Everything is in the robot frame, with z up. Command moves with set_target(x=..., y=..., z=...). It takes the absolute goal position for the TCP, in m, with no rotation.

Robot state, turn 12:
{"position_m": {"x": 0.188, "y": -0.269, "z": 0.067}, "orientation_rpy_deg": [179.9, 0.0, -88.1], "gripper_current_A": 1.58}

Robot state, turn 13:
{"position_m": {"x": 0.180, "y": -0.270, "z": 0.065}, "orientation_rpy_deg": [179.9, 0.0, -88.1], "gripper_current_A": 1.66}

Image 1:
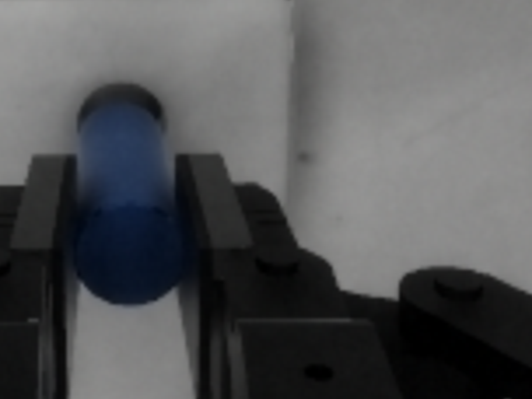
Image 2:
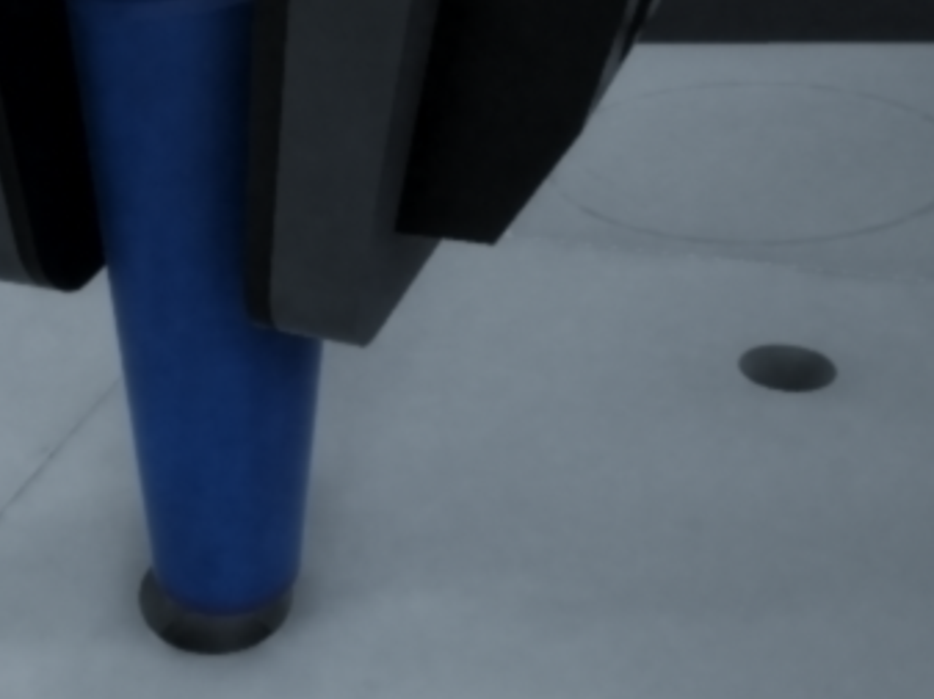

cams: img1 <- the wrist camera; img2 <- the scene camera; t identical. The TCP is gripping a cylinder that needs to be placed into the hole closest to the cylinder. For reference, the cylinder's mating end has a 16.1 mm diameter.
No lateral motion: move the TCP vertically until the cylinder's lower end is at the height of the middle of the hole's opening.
set_target(x=0.180, y=-0.270, z=0.062)
